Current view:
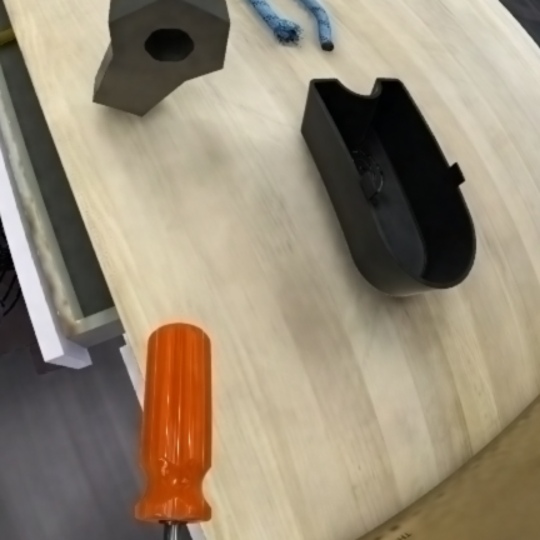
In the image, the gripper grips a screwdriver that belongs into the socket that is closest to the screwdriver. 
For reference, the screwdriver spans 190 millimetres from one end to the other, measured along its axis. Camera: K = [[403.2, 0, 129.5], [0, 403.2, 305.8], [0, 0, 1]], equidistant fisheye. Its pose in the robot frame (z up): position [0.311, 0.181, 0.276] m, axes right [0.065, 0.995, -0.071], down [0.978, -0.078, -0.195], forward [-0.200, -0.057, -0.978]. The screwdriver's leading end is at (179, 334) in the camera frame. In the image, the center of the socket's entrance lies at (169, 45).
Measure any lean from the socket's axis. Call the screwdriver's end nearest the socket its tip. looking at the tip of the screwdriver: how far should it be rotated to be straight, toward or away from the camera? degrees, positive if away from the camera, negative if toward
-22.9°

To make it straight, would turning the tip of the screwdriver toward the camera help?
Yes

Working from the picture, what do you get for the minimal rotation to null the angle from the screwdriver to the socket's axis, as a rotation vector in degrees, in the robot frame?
[2, 23, 1]

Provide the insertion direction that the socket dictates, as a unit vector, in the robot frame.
[-1.00, 0.09, 0.00]

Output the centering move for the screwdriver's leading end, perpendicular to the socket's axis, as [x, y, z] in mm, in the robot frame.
[-0.2, -2.2, -3.7]

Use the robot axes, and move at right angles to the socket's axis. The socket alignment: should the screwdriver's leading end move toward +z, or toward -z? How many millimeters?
-z, 4 mm

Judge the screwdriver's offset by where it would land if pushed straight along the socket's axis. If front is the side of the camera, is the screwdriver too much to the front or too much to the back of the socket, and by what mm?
Too much to the front, 4 mm.

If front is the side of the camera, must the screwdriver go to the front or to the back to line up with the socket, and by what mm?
To the back, 4 mm.

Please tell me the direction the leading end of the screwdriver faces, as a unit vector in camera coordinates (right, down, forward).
[0.08, -0.83, 0.56]

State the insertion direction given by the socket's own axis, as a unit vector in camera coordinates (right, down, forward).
[0.03, -0.98, 0.19]

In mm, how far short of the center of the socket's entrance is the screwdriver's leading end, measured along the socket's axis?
192 mm

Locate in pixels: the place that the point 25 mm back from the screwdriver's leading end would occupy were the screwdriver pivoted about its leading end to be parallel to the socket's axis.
(178, 387)

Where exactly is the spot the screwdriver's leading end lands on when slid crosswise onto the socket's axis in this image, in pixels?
(174, 335)

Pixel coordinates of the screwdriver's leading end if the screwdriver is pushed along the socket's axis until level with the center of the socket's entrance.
(172, 41)

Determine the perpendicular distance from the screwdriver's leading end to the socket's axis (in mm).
4 mm
